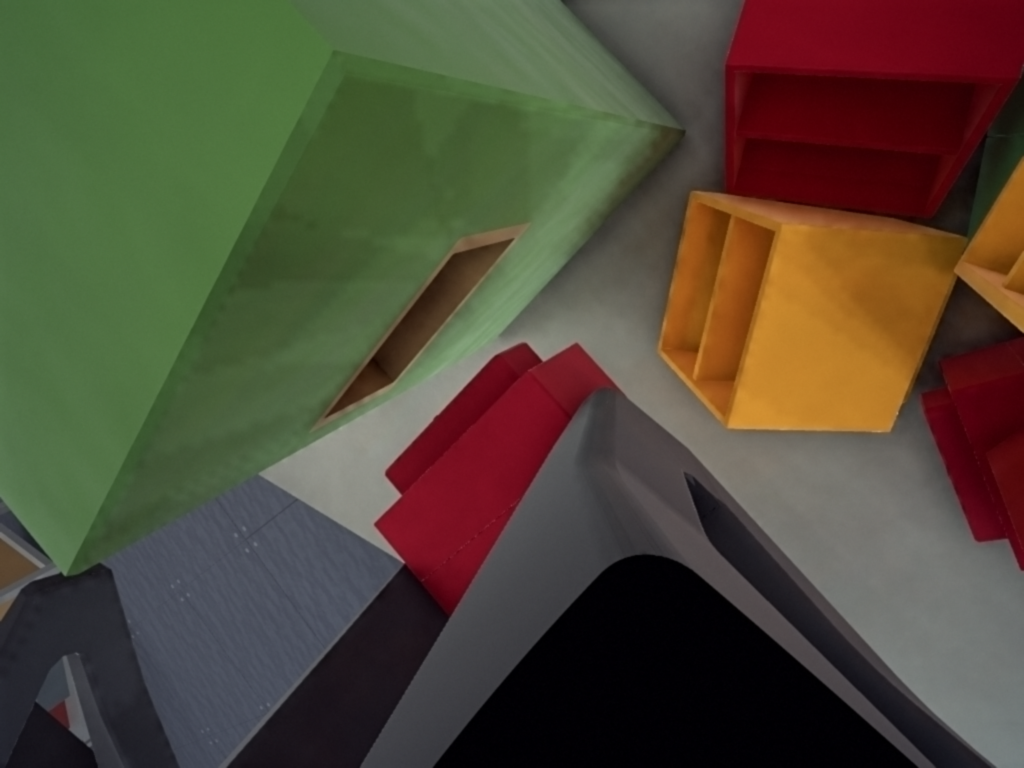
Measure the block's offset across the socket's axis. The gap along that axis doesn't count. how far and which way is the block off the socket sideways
4 mm left
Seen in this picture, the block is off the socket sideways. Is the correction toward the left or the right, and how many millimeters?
Toward the right, 4 mm
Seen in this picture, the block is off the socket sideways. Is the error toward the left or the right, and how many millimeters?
Toward the left, 4 mm
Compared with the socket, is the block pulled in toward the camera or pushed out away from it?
Pulled in
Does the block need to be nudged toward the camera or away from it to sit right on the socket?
Away from it
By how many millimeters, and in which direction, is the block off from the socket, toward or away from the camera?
4 mm toward the camera
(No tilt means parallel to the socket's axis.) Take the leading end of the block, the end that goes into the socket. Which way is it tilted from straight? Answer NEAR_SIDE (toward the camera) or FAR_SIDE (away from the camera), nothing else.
FAR_SIDE
